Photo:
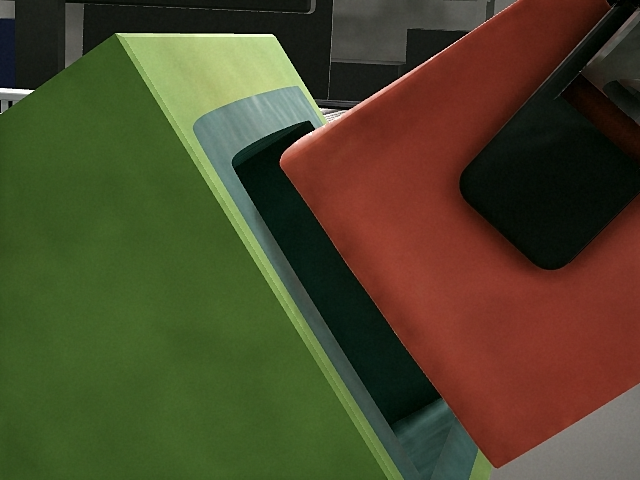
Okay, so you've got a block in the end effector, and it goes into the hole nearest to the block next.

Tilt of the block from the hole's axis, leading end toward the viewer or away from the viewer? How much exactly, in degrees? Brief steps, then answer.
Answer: Leading end at [402, 277]
30 mm back along its center line: [536, 185]
If it were straight, that would be at [542, 196]
The difference has a component of 0.8 px away from the viewer
At about 0.62 px/mm, that's 0.8 / 0.62 = 1.3 mm
Its back end leans asin(1.3 / 30) = 2° that way, so its leading end points toward the viewer
So: 2° toward

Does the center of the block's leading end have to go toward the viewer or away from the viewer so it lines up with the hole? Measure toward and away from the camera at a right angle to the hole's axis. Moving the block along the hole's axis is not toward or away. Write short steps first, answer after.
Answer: Leading end at [402, 277], hole at [361, 279]
Gap along the axis ≈ 7.7 mm
Pushed straight in, it lands at [368, 297]
Its miss has a component of 2.7 px toward the viewer
Scale that way ≈ 1.45 px/mm
Offset = 2.7 / 1.45 = 1.9 mm
So: away

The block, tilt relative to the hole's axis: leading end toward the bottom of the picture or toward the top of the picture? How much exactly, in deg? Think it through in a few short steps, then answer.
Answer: Leading end at [402, 277]
30 mm back along its center line: [536, 185]
If it were straight, that would be at [542, 196]
The difference has a component of 11.9 px toward the top of the picture
At about 5.56 px/mm, that's 11.9 / 5.56 = 2.1 mm
Its back end leans asin(2.1 / 30) = 4° that way, so its leading end points toward the bottom of the picture
So: 4° down

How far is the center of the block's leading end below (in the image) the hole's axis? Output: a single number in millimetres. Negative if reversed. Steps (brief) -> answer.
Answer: Leading end at [402, 277], hole at [361, 279]
Gap along the axis ≈ 7.7 mm
Pushed straight in, it lands at [368, 297]
Its miss has a component of 18.5 px toward the bottom of the picture
Scale that way ≈ 5.28 px/mm
Offset = 18.5 / 5.28 = 3.5 mm
So: 3.5

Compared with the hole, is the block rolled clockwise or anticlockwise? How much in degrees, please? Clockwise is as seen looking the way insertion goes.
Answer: 1° anticlockwise

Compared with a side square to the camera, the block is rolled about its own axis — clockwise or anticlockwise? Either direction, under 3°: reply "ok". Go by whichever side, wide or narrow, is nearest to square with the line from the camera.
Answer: anticlockwise

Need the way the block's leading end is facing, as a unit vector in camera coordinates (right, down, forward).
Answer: [-0.79, 0.56, 0.24]
